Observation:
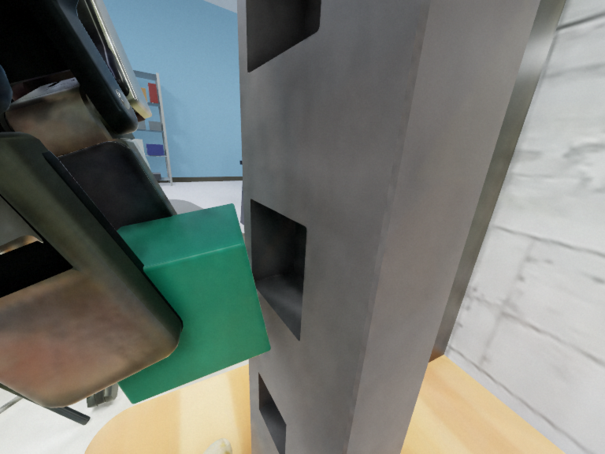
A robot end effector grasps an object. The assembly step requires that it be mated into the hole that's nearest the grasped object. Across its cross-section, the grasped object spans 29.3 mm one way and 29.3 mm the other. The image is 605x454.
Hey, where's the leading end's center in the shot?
(250, 268)

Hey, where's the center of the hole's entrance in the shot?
(272, 262)

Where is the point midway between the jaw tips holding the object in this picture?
(147, 311)

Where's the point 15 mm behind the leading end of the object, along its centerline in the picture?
(190, 285)

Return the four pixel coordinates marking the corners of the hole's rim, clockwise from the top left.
(250, 198), (307, 227), (299, 342), (252, 283)

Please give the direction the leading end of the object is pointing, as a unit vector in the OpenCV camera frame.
[0.93, -0.24, 0.26]

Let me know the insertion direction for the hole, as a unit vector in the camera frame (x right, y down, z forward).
[0.82, -0.14, 0.55]

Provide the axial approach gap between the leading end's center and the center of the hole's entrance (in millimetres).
6.6 mm

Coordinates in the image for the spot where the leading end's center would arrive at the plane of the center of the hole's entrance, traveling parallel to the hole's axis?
(272, 262)

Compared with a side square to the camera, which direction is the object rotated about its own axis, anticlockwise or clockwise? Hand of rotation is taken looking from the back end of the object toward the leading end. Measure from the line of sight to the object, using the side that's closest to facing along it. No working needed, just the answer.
Clockwise

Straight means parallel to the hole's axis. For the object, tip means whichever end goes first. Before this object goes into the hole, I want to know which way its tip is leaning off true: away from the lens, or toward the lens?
Toward the lens

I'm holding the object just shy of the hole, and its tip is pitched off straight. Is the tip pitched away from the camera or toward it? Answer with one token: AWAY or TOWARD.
TOWARD
